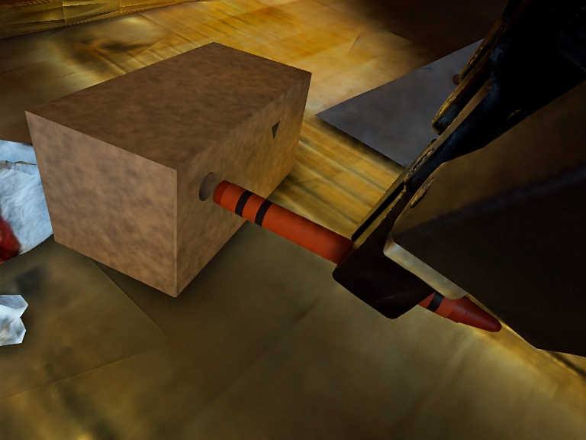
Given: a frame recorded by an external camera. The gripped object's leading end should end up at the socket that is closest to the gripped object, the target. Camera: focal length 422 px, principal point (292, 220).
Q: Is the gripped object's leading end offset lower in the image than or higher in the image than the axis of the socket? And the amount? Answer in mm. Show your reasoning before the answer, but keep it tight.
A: Leading end at (219, 191), socket at (207, 186)
Gap along the axis ≈ 4.1 mm
Pushed straight in, it lands at (207, 186)
Its miss has a component of 0.1 px up in the image
Scale that way ≈ 3.34 px/mm
Offset = 0.1 / 3.34 = 0.0 mm
=> 0.0 mm
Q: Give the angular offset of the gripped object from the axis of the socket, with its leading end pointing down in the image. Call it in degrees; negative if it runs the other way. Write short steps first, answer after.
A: Leading end at (219, 191)
50 mm back along its center line: (373, 266)
If it were straight, that would be at (379, 254)
The difference has a component of 13.2 px down in the image
At about 3.65 px/mm, that's 13.2 / 3.65 = 3.6 mm
Its back end leans asin(3.6 / 50) = 4° that way, so its leading end points up in the image
=> -4
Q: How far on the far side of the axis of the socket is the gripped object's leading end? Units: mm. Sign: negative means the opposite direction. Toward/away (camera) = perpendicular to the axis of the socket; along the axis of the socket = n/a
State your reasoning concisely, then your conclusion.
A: Leading end at (219, 191), socket at (207, 186)
Gap along the axis ≈ 4.1 mm
Pushed straight in, it lands at (207, 186)
Its miss has a component of 0.5 px closer to the camera
Scale that way ≈ 1.42 px/mm
Offset = 0.5 / 1.42 = 0.4 mm
=> -0.4
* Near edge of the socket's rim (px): (201, 183)
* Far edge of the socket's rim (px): (213, 188)
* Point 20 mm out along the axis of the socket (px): (267, 210)
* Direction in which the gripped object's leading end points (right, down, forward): [-0.89, -0.43, 0.18]
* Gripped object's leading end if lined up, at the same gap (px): (219, 191)
